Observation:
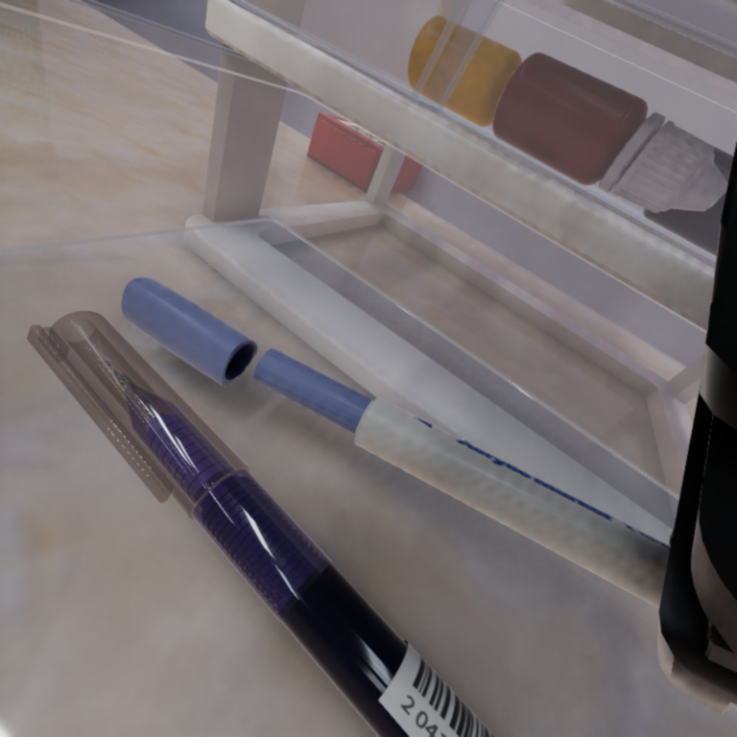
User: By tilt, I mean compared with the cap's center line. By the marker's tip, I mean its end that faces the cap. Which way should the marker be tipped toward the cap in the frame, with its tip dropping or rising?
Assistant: rising
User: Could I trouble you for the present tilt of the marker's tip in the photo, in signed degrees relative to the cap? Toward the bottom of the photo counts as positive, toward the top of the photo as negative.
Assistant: +5°
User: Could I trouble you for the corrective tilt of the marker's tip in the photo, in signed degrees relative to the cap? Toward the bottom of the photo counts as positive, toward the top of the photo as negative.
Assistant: -5°
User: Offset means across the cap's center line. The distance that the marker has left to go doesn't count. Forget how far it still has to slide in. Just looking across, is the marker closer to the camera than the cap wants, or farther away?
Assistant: farther away
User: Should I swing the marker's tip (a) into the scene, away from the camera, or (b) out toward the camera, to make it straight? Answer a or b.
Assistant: b
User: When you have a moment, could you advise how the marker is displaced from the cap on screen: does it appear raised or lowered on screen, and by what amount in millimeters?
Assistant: Raised, 2.6 mm
